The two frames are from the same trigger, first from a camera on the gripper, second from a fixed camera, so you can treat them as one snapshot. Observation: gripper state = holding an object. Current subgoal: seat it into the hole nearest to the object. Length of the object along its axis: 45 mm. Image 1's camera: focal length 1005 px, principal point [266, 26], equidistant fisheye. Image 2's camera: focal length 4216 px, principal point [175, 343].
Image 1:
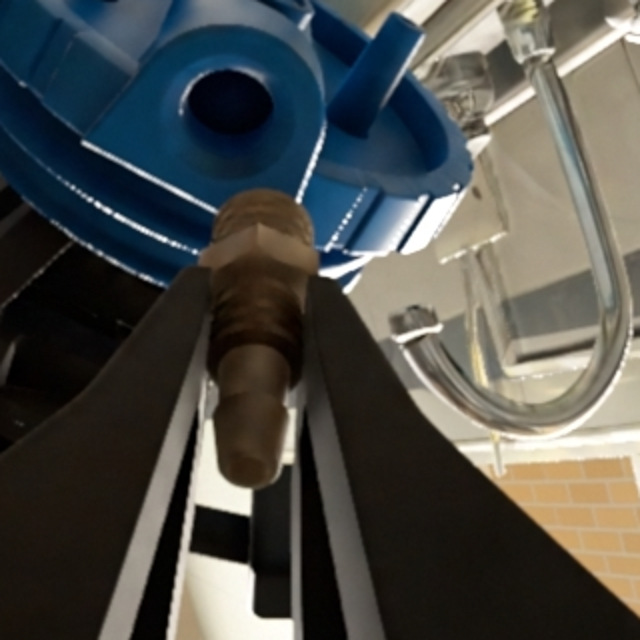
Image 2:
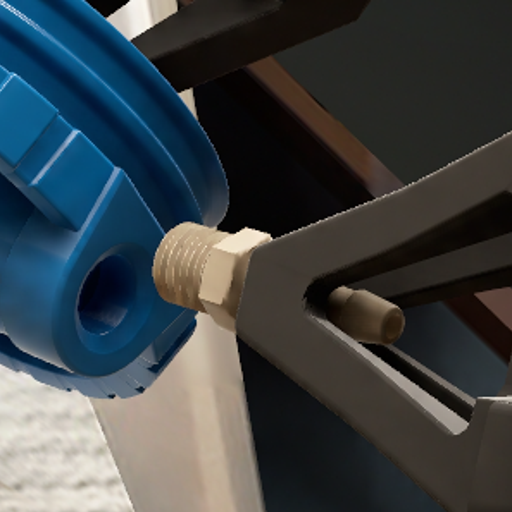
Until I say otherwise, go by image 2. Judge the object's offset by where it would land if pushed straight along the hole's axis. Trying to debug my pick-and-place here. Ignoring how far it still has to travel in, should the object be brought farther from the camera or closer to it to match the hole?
Farther

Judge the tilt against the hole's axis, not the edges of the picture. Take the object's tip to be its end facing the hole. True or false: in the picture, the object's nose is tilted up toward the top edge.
False

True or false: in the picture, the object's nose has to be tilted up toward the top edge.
True

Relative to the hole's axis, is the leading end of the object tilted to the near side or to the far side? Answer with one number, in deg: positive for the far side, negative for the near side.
0
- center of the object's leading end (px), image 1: [263, 229]
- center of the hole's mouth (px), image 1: [227, 119]
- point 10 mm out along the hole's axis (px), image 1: [222, 147]
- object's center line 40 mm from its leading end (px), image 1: [250, 439]
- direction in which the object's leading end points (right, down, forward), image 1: [0.03, -0.35, 0.93]
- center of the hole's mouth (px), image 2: [116, 298]
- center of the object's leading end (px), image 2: [178, 261]
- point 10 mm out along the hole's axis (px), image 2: [159, 316]
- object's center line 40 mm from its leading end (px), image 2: [370, 319]
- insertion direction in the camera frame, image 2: [-0.72, -0.30, 0.63]
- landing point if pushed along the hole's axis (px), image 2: [113, 236]
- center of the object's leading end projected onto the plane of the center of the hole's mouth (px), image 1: [265, 182]

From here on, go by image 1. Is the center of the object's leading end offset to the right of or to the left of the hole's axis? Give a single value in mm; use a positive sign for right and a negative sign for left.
6

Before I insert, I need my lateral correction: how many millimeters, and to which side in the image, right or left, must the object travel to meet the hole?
6 mm, left
